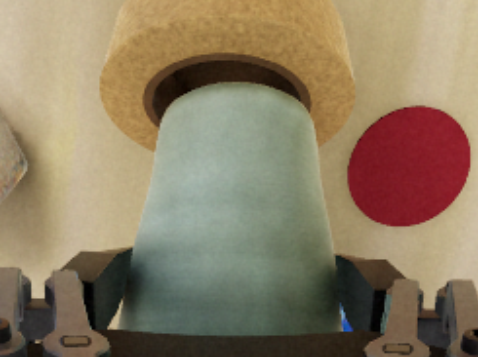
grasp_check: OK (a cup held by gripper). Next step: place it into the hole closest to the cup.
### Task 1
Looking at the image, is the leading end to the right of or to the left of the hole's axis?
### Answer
Right

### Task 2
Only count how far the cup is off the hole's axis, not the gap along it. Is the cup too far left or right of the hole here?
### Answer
right
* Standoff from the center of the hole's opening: 12.5 mm
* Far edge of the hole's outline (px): [226, 147]
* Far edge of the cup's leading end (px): [235, 157]
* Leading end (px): [237, 123]
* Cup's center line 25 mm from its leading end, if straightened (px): [235, 173]
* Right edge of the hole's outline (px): [301, 111]
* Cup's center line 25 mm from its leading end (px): [236, 173]
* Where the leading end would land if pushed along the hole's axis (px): [237, 100]

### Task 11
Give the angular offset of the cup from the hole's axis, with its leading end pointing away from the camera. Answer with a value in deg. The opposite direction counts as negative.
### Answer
-1
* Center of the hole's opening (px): [226, 109]
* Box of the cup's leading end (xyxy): [166, 79, 308, 157]
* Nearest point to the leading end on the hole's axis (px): [225, 131]
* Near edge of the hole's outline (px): [227, 59]

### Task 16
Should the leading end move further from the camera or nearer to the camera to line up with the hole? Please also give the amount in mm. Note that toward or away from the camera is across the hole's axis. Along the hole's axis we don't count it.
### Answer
Further, 7.1 mm

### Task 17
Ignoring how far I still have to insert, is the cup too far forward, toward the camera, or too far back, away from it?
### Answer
It's too far forward.
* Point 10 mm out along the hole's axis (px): [225, 127]
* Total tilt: 1 degree
